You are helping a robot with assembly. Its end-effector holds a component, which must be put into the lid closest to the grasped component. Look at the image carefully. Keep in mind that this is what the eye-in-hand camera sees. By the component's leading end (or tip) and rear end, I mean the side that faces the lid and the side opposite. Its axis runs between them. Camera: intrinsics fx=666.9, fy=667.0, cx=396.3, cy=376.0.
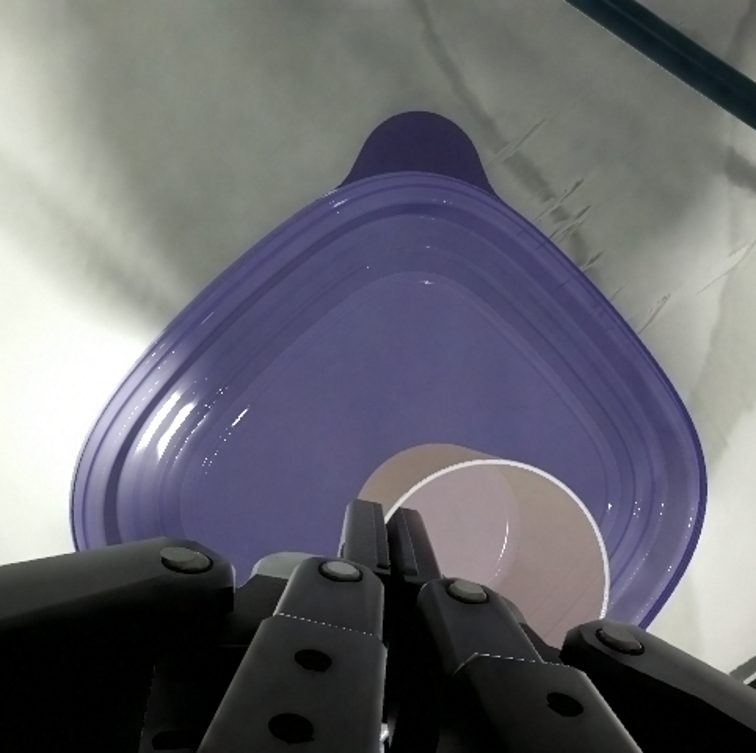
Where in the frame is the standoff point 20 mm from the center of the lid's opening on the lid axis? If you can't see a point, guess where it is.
(437, 525)

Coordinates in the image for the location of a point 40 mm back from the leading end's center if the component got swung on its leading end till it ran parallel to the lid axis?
(483, 583)

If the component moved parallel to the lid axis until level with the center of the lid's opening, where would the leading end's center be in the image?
(416, 507)

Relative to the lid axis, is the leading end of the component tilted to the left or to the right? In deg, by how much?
Right, 2°

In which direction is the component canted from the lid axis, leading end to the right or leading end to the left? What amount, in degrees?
Right, 2°

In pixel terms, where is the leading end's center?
(434, 527)

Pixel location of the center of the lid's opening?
(420, 506)

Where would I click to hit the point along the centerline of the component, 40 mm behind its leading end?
(477, 574)

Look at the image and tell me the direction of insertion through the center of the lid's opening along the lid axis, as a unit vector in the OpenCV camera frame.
[-0.19, -0.05, 0.98]

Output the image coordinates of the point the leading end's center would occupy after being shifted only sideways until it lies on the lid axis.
(439, 526)

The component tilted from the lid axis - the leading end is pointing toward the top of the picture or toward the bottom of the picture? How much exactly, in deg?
Down, 2°

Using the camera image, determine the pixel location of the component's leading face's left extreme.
(350, 531)

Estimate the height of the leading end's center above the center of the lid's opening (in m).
0.021 m

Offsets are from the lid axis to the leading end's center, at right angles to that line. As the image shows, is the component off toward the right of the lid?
No

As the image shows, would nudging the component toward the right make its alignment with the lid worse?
No

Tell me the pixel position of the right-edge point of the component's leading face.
(514, 524)

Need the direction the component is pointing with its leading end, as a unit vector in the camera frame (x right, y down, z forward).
[-0.16, -0.01, 0.99]
